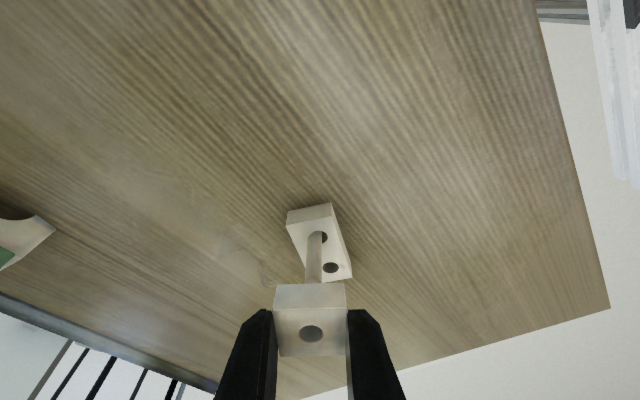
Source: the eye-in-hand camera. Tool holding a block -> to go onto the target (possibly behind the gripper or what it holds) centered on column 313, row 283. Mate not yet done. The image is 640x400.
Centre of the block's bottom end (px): x=311, y=306
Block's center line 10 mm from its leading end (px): x=311, y=324
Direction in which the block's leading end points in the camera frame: [-0.01, -0.42, 0.91]
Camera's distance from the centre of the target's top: 14.9 cm
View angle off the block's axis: 47 deg
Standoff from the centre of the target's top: 16.2 mm
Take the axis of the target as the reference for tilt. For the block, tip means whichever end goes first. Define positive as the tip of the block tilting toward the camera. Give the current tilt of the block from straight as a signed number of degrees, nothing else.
-11
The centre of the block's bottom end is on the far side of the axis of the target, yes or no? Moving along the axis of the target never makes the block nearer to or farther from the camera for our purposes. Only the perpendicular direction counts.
No
